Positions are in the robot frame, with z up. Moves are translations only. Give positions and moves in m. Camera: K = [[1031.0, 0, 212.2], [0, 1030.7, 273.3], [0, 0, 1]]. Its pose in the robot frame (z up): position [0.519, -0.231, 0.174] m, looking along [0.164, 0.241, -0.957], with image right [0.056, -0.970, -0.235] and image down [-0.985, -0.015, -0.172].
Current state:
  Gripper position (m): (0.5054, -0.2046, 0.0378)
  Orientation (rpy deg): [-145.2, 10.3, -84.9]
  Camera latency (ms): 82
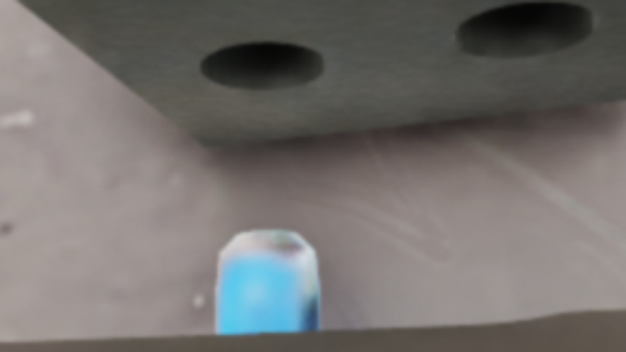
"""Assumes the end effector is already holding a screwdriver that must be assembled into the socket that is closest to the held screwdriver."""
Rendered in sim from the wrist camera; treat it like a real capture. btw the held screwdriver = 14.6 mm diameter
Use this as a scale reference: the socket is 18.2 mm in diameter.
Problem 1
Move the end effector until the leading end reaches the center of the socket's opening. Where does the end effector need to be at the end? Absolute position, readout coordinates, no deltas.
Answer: (0.5292, -0.2033, 0.0400)
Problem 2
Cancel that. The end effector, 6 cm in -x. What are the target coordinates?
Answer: (0.4454, -0.2046, 0.0378)
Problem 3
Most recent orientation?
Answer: [-145.2, 10.3, -84.9]
